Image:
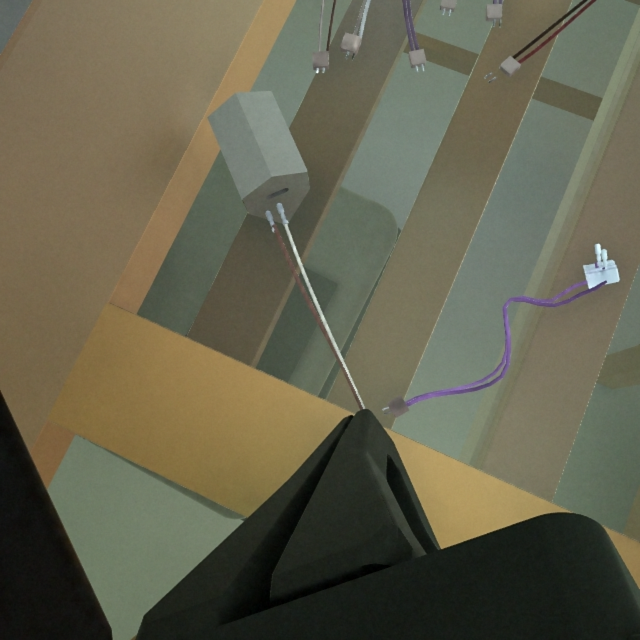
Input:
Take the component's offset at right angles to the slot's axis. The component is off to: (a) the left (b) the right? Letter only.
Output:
a

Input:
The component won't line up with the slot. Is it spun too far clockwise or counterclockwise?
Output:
It's spun 31° too far counterclockwise.

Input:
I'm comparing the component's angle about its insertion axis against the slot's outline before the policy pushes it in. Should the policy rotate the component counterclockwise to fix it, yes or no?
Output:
No.

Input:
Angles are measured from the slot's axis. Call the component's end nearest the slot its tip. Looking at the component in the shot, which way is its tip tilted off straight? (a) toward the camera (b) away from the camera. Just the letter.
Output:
b

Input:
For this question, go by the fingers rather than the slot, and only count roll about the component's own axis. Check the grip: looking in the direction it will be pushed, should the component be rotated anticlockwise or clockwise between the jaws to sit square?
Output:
It should be rotated clockwise between the jaws.

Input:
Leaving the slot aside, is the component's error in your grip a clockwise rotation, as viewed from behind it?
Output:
No

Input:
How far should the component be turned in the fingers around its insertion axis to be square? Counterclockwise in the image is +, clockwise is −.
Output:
-10°
